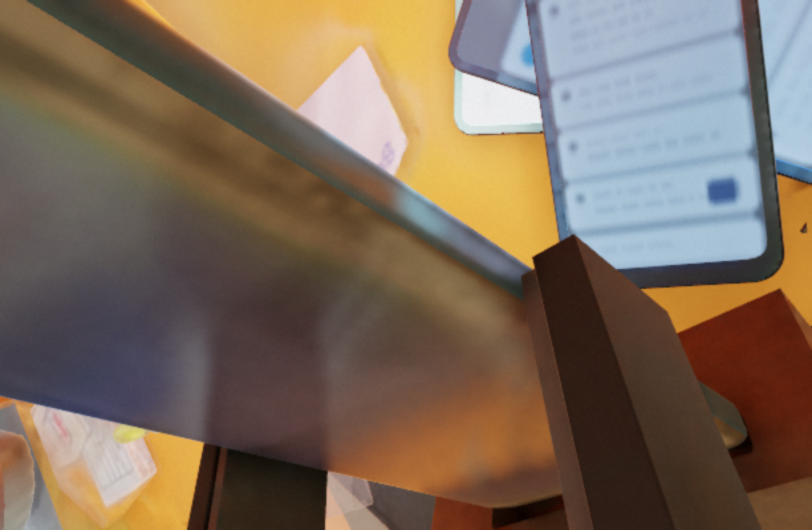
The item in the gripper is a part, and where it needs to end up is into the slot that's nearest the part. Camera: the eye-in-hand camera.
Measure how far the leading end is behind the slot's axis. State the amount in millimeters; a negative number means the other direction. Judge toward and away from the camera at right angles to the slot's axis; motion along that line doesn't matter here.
-5

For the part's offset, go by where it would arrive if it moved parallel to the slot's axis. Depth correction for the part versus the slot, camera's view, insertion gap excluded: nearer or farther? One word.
farther

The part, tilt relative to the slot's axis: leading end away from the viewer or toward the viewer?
Away

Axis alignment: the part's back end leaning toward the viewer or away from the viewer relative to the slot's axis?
Toward

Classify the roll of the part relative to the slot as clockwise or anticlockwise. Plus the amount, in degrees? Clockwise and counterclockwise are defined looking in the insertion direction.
Clockwise, 1°
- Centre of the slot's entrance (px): (603, 473)
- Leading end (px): (610, 465)
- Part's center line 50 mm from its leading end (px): (500, 425)
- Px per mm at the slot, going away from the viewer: 2.8
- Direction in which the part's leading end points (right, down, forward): [0.71, 0.38, 0.59]
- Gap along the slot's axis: 5 mm
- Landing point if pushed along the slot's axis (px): (620, 475)
